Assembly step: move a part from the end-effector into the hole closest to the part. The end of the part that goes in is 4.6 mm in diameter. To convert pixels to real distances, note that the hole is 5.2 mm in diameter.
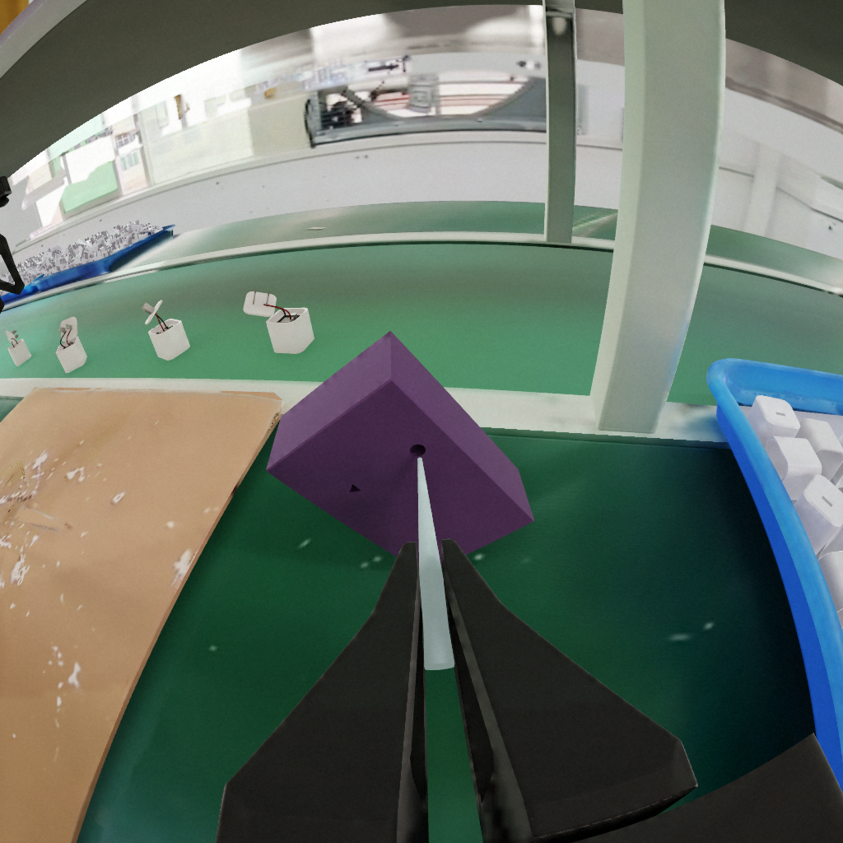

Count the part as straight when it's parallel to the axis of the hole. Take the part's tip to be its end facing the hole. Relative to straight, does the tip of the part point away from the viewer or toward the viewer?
toward
